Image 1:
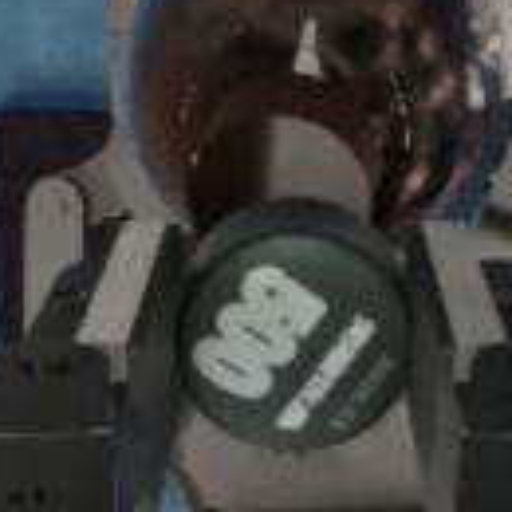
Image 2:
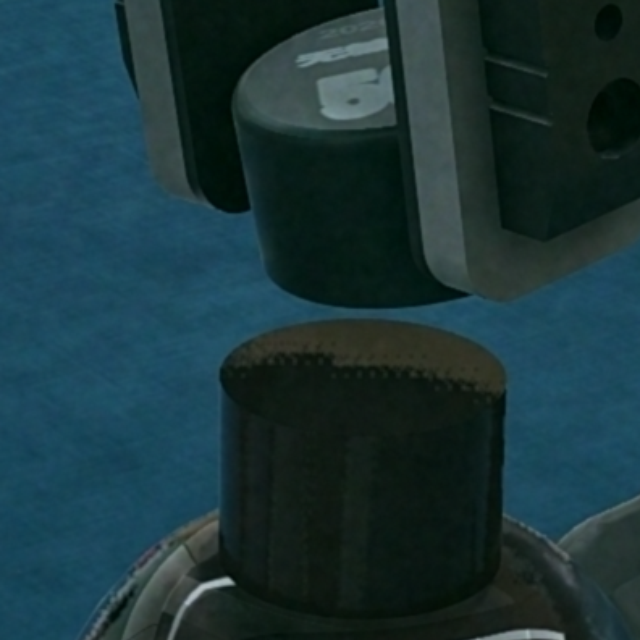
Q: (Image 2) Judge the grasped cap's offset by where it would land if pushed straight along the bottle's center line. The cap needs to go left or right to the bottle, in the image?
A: Left
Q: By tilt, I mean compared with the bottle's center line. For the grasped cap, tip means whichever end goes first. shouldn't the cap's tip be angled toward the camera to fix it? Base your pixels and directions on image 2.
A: yes
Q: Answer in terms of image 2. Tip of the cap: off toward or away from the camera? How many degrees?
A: Away, 2°
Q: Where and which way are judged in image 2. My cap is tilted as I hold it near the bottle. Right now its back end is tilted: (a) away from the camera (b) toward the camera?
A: b
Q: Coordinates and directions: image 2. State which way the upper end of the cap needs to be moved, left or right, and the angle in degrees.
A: Right, 10 degrees
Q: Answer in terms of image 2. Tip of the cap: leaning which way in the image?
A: Right
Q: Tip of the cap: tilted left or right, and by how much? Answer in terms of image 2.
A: Right by 10°
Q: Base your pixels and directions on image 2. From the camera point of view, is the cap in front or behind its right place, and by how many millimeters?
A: Behind, 9 mm
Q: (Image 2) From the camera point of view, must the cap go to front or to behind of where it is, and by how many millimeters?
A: To front, 9 mm
